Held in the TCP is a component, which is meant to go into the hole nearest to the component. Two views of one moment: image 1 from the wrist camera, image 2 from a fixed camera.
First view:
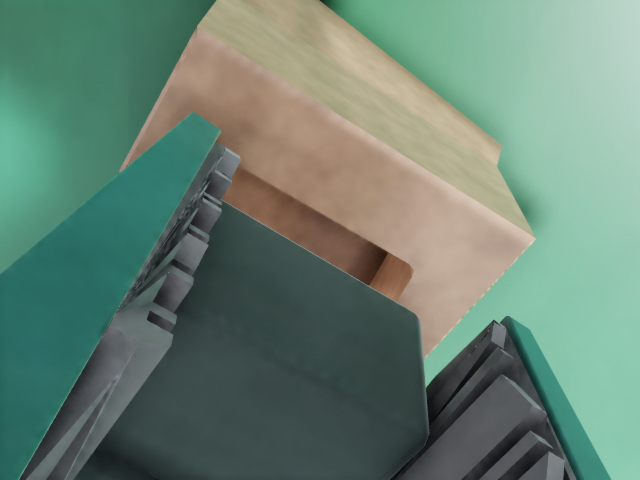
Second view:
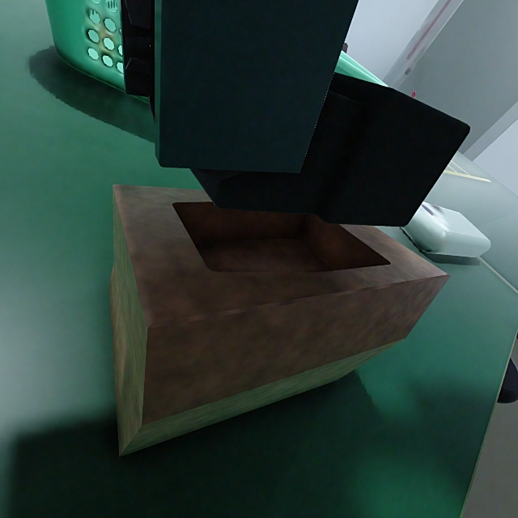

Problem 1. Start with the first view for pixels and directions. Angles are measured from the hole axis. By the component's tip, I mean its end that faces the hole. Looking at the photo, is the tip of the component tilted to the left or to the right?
To the right.
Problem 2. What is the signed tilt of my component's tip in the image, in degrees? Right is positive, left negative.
4°
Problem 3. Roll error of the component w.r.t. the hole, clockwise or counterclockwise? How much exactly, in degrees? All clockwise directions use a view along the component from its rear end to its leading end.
0°
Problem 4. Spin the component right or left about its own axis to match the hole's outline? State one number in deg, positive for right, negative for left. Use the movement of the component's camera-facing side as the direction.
0
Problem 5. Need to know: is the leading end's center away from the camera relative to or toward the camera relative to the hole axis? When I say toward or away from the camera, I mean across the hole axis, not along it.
Toward
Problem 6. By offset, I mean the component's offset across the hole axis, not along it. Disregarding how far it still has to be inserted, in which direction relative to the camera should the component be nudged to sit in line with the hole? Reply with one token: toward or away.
away
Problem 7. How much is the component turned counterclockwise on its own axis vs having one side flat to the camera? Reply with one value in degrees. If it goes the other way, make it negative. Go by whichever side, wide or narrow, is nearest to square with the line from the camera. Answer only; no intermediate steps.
-15
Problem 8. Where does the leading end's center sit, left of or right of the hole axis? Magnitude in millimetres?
0.7 mm left
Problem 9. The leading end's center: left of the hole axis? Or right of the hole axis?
Left
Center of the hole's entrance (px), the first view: (234, 340)
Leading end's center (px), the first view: (222, 383)
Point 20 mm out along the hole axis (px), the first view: (220, 415)
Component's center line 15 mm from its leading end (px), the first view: (201, 450)
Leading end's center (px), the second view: (289, 185)
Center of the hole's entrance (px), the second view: (279, 230)
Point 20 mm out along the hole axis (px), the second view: (298, 172)
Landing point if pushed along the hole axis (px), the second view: (274, 233)
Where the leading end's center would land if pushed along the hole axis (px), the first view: (234, 324)
